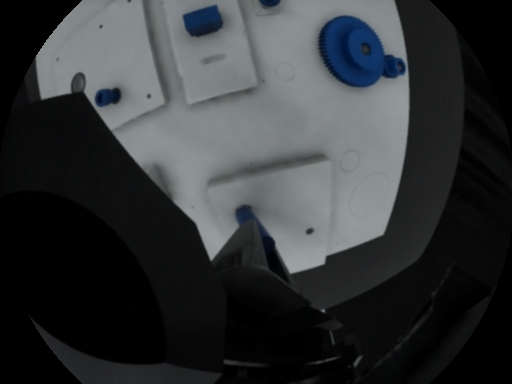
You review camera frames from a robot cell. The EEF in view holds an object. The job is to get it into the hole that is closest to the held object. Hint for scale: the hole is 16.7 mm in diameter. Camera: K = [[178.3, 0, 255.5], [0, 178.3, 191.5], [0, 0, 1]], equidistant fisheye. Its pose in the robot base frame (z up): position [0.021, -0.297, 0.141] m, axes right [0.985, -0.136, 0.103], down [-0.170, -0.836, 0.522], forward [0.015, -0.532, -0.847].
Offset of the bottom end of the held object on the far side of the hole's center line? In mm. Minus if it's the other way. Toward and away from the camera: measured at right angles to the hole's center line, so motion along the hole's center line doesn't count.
-0.1
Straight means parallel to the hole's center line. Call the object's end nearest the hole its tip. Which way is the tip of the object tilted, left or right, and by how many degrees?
Left, 12 degrees
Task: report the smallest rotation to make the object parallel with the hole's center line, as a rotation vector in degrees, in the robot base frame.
[11, -14, 0]
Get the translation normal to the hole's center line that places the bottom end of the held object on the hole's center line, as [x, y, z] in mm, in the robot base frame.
[0.3, -0.1, 0.0]
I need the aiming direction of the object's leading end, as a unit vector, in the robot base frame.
[-0.23, -0.20, -0.95]
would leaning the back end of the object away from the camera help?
yes
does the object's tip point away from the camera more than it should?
yes
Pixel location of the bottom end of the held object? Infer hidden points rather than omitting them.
(244, 215)
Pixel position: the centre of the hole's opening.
(244, 212)
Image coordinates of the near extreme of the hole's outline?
(243, 204)
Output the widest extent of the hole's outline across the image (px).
19 px
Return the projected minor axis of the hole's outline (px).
15 px
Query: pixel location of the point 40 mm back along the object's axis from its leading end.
(259, 239)
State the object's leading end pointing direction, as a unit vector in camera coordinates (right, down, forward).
[-0.30, -0.29, 0.91]
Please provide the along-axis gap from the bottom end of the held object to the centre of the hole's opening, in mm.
3.2 mm
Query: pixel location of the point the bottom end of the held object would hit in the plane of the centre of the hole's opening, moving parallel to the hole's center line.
(244, 212)
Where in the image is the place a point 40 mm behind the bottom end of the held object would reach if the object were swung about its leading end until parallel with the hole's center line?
(247, 251)
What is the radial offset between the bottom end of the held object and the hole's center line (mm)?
0.3 mm
